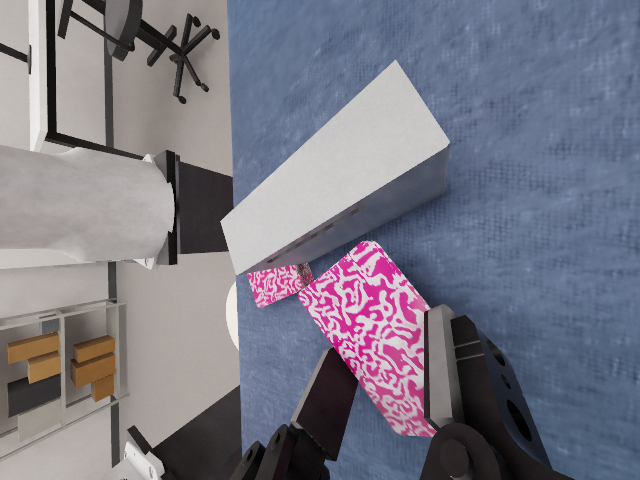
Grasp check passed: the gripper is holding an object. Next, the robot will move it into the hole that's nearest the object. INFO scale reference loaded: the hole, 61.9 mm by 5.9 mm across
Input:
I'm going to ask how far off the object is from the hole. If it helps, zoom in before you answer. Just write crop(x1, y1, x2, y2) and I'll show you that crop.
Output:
crop(120, 90, 510, 480)
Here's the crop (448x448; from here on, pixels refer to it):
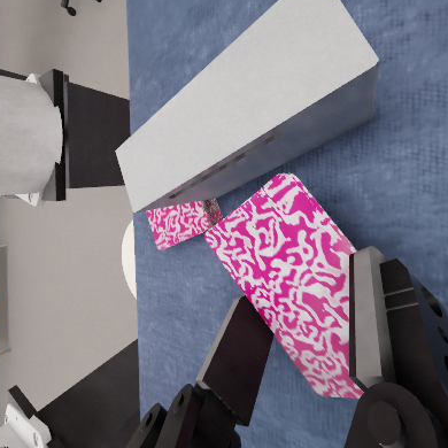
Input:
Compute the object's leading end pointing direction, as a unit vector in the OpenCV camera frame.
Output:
[-0.62, -0.77, 0.14]
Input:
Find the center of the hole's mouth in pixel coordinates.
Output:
[217, 170]
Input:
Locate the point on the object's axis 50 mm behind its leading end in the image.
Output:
[316, 305]
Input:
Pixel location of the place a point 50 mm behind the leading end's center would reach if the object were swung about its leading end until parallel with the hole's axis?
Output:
[287, 329]
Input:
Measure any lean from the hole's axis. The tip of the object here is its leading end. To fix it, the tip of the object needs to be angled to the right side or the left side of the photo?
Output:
It needs to be angled to the right side.
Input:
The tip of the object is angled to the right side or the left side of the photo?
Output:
It is angled to the left side.
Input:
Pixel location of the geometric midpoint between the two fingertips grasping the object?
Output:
[305, 299]
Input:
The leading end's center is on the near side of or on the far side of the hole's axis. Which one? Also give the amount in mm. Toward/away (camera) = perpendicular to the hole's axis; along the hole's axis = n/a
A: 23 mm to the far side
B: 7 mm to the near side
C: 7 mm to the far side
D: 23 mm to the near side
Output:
C
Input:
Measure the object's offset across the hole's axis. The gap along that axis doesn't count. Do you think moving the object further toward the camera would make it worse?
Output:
No
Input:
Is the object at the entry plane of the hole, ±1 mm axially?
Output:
No
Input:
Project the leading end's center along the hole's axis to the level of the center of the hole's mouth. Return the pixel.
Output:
[223, 172]
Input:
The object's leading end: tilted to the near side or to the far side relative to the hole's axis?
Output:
Near side
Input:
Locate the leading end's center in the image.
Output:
[237, 206]
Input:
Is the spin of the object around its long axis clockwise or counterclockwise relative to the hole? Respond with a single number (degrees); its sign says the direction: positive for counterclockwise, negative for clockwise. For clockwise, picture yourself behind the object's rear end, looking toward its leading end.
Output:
11
